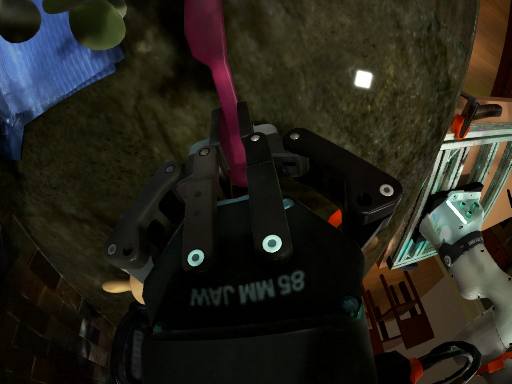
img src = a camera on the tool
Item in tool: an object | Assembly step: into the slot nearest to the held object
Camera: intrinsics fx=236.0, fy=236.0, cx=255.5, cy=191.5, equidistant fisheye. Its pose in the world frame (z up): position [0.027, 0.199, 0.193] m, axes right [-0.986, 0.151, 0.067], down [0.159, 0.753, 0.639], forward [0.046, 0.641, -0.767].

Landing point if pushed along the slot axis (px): (247, 189)
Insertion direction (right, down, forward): [0.15, 0.75, 0.64]
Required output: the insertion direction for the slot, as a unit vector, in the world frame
[0.00, 1.00, 0.00]
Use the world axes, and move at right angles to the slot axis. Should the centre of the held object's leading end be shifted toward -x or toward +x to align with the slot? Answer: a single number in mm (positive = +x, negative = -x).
10.1
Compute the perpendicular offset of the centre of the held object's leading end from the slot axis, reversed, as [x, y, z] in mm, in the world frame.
[10.1, 0.0, -3.1]
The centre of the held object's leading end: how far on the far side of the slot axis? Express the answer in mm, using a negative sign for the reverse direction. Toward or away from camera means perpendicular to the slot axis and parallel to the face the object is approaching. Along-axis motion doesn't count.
-4.4
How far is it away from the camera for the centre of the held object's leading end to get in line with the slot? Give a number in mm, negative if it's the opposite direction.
4.4
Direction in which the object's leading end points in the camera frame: [0.16, 0.74, 0.65]
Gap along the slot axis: 3.6 mm
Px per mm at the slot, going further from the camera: 0.8
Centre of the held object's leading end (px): (247, 186)
